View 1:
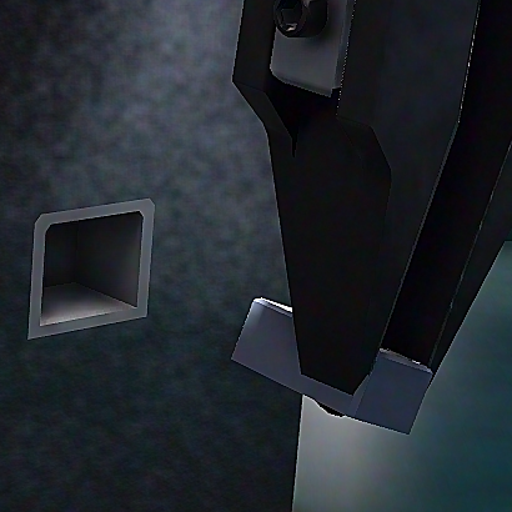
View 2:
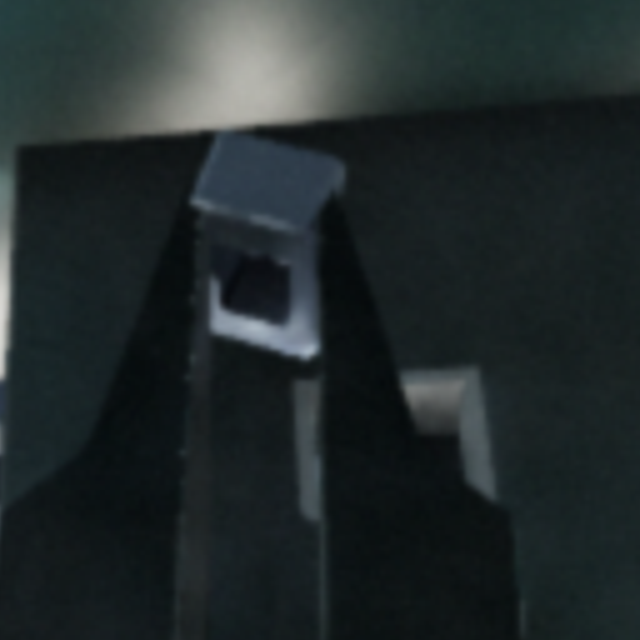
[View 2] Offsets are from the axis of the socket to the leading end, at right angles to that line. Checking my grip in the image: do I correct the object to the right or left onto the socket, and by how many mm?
Right, 10.2 mm

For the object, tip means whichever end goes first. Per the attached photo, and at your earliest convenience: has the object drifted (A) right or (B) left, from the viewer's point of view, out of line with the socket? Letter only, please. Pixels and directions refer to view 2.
B

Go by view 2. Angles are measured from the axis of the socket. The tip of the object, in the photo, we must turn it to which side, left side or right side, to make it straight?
right

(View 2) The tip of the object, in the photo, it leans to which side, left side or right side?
left

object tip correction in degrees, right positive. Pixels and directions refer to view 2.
3.3

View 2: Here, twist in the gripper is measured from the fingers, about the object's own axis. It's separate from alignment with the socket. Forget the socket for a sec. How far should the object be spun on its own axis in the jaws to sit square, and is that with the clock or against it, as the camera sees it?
17.8 degrees against the clock

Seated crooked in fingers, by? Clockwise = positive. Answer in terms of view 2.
+17.8°

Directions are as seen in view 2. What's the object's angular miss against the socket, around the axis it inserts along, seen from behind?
20.8 degrees clockwise

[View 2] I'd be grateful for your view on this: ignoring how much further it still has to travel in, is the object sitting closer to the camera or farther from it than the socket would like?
farther
